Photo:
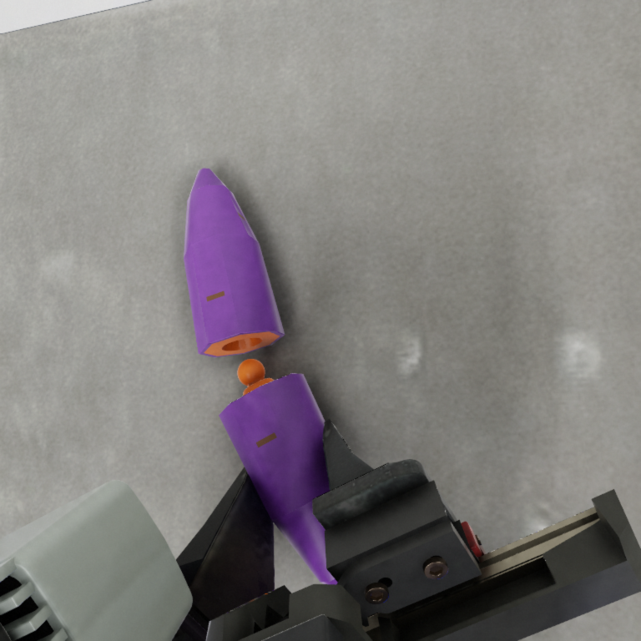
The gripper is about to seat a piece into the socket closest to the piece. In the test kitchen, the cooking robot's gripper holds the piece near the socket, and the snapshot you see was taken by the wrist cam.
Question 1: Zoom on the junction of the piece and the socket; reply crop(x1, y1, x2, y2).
crop(150, 290, 310, 450)
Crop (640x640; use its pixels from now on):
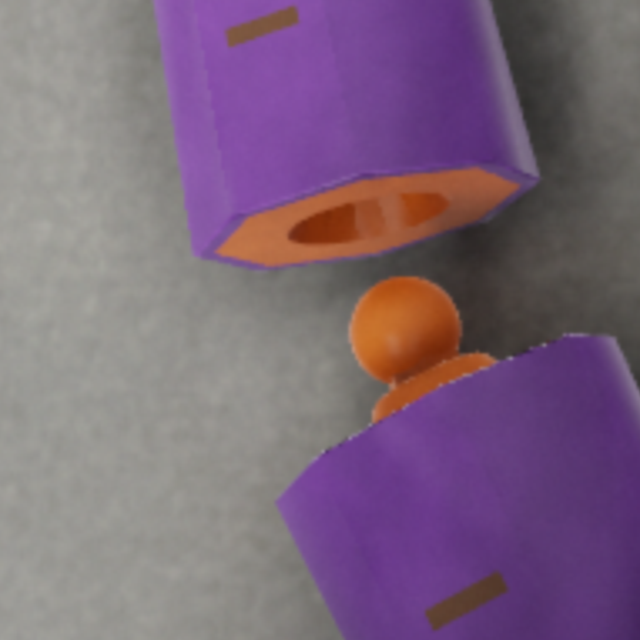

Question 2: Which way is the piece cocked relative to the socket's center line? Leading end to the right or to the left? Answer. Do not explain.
Left

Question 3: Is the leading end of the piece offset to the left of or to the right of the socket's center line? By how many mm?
0.2 mm left

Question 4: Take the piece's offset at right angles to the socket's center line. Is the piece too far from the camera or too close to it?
Too close to the camera, by 7.3 mm.

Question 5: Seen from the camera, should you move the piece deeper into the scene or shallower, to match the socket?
Deeper

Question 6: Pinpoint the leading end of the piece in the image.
(382, 283)

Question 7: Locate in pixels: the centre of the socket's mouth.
(369, 218)

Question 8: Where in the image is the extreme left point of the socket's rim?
(289, 235)

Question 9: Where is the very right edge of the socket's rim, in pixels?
(448, 200)

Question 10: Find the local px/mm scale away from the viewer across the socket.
2.2

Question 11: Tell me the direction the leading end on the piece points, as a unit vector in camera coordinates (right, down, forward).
[-0.46, -0.86, 0.22]

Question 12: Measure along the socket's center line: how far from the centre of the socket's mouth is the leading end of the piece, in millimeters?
8.6 mm

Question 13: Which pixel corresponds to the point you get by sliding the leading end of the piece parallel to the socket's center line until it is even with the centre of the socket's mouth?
(364, 202)

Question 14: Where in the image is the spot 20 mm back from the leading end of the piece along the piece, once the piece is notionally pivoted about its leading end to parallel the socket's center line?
(426, 477)

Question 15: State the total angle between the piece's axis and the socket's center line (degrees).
13
